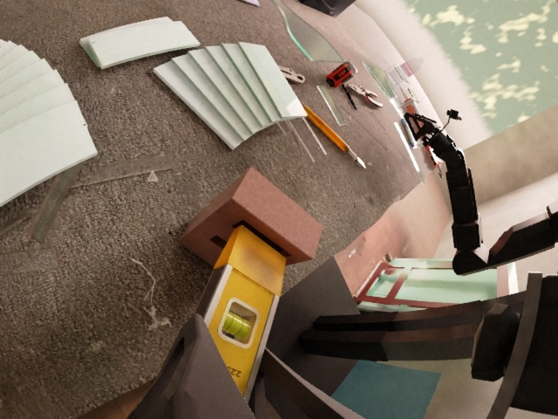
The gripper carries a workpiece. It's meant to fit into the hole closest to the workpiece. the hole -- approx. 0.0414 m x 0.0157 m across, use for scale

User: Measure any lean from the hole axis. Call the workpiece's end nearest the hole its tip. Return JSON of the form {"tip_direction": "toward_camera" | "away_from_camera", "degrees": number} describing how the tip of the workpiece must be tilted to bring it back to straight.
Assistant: {"tip_direction": "toward_camera", "degrees": 7}
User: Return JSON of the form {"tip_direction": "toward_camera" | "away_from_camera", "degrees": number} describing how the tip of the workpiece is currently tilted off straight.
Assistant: {"tip_direction": "away_from_camera", "degrees": 7}
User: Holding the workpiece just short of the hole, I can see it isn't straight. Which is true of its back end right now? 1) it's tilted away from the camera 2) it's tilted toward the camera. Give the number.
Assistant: 2
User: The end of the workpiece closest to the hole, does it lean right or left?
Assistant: It leans left.
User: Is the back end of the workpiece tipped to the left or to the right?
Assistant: right
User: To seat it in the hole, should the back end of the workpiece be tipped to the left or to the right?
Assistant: left
